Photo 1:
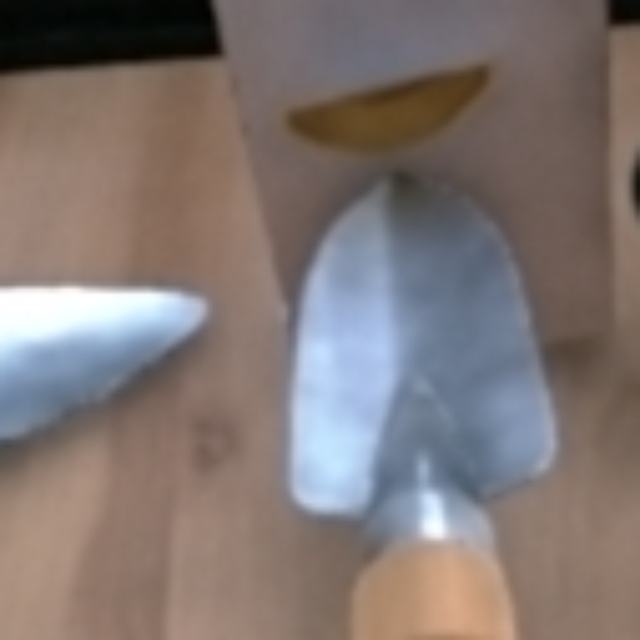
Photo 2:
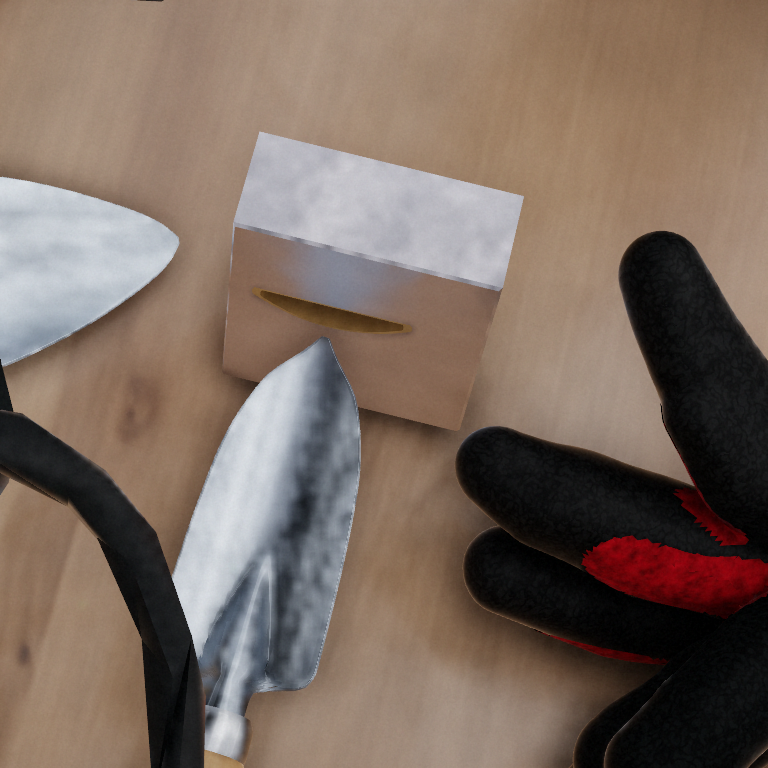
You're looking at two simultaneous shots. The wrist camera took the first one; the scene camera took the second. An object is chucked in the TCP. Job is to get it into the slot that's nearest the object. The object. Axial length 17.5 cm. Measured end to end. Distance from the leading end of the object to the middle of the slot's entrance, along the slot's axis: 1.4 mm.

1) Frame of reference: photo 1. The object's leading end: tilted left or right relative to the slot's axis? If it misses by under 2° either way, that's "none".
none

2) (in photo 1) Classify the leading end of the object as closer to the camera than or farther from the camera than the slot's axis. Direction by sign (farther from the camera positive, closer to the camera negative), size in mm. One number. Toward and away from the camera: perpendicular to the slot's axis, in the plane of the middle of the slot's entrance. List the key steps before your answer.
Photo 1: leading end at (395, 171), slot at (389, 119)
Photo 2: leading end at (325, 337), slot at (330, 317)
Let g be the gap along the axis, d the offset away from photo 1's camera, and s the offset to the right in photo 1
s ≈ 0.0 mm
In photo 1 it looks 6.5 mm out along the axis: 0.37 g + 0.93 d = 6.5
In photo 2 it looks 4.1 mm out along the axis: 0.9 g + 0.44 d - 0.01 s = 4.1
Solving: g = 1.4 mm, d = 6.4 mm
Final answer: 6.4

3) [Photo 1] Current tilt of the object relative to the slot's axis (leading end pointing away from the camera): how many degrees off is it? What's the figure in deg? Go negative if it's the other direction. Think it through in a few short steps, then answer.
If it were straight, the object would be seen about 23° from end-on
It's seen about 31° from end-on
Its rear end leans 31 - 23 = 8° farther from the camera, so its leading end points closer to the camera
Final answer: -8
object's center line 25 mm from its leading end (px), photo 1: (404, 278)
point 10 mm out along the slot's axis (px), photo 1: (393, 150)
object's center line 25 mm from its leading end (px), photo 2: (291, 455)
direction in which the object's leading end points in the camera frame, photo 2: [0.26, -0.92, 0.31]
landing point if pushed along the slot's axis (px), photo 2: (327, 331)
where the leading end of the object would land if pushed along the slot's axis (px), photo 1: (395, 166)

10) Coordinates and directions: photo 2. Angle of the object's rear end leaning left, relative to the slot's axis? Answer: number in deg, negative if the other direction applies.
1

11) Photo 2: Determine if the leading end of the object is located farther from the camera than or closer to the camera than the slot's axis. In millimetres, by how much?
6.4 mm farther

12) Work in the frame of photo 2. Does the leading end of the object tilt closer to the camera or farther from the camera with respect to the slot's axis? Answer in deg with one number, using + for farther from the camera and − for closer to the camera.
-7

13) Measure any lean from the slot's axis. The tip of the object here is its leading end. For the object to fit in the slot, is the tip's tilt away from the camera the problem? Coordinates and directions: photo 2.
No
